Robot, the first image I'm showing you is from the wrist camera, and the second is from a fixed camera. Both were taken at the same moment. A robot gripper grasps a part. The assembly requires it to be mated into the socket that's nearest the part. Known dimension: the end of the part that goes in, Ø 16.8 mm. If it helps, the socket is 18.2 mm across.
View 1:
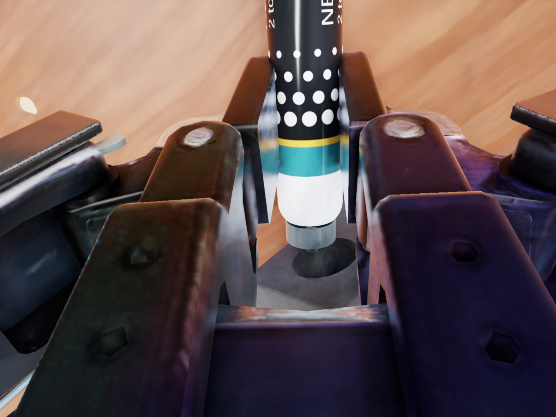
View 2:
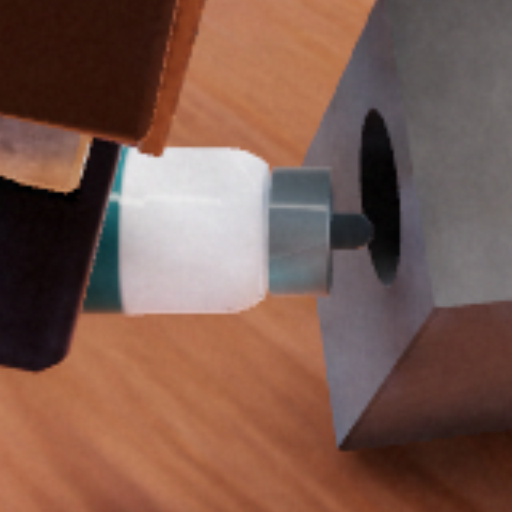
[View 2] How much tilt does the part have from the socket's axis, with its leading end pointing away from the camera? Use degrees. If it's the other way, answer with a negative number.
-14
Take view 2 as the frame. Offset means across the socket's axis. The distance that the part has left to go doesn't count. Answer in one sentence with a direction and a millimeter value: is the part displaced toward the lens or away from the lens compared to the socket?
It is displaced 1.7 mm toward the lens.
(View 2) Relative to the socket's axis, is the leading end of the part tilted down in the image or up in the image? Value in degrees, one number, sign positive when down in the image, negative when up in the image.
6
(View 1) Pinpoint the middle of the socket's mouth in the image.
[324, 257]
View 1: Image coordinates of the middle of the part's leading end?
[311, 251]
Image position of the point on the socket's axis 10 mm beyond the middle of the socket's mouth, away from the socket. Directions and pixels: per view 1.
[313, 225]
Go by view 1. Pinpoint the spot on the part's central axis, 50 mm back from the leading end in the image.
[305, 56]
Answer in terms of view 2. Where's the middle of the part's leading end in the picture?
[372, 231]
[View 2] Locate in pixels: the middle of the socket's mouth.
[379, 197]
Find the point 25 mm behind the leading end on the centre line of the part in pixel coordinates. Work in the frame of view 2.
[123, 230]
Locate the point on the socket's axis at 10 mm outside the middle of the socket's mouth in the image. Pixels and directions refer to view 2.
[282, 206]
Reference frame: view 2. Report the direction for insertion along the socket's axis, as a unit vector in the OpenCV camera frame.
[0.94, -0.06, 0.34]
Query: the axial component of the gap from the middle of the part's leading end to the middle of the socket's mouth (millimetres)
1.4 mm
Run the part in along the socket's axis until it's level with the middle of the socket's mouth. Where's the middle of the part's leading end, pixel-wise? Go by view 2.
[386, 230]
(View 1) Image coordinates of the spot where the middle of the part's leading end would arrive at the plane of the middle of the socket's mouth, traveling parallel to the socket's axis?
[313, 255]
